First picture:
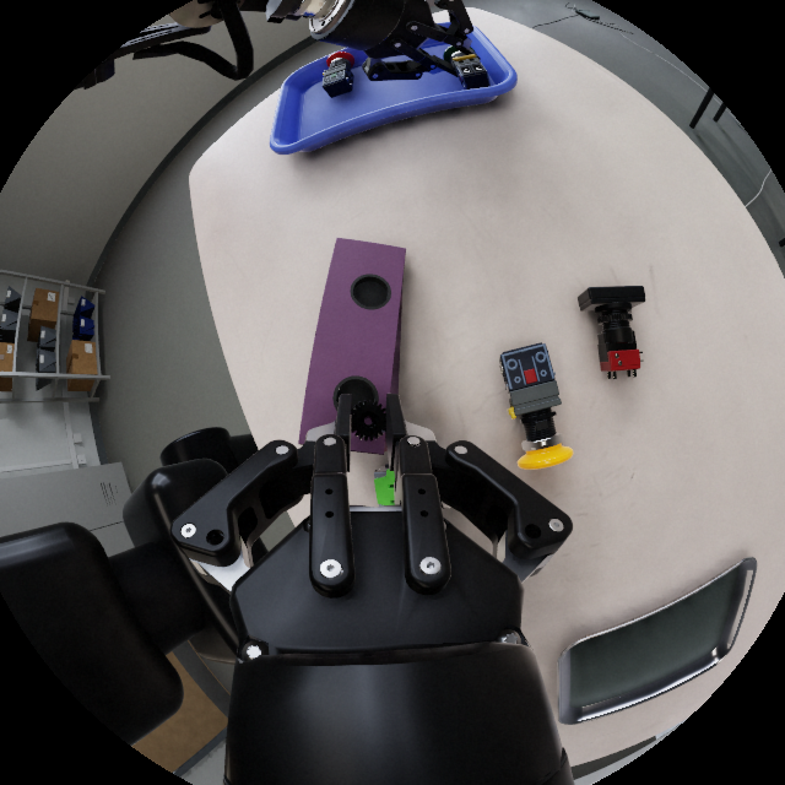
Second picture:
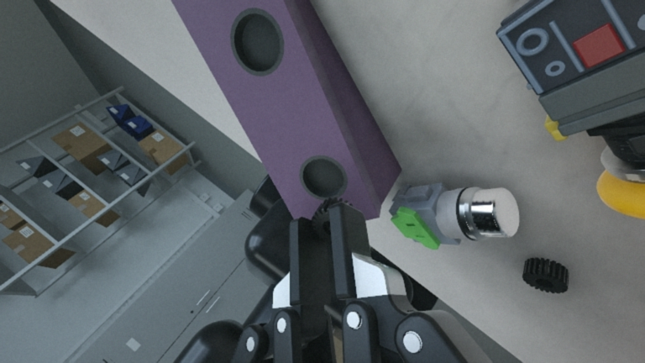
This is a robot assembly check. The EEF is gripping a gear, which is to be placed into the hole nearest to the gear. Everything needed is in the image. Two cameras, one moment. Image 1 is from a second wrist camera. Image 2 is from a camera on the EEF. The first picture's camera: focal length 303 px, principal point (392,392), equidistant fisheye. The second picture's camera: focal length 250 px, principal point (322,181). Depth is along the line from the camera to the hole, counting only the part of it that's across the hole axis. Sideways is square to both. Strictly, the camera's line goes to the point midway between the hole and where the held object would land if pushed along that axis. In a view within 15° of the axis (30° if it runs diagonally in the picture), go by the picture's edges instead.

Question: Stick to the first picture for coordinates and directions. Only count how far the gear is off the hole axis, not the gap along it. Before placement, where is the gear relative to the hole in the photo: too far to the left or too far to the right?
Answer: It's too far to the right.
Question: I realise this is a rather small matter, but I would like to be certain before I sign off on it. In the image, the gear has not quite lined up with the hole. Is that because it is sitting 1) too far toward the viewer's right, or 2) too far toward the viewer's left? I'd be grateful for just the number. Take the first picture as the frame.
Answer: 1
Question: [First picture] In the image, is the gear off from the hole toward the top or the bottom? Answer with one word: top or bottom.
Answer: bottom
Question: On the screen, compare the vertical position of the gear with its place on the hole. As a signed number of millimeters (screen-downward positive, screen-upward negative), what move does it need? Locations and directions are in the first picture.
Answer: -16 mm
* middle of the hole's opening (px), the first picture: (355,398)
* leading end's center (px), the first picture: (367,422)
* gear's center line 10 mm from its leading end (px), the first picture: (368,420)
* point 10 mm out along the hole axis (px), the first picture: (356,395)
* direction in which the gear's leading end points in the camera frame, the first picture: [-0.12, 0.20, 0.97]
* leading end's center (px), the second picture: (338,215)
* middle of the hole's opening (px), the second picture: (322,178)
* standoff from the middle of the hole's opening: 18 mm
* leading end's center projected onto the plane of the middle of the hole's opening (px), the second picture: (345,197)
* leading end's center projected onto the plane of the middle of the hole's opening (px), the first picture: (365,423)
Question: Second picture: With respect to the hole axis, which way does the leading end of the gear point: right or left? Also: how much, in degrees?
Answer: 3° right
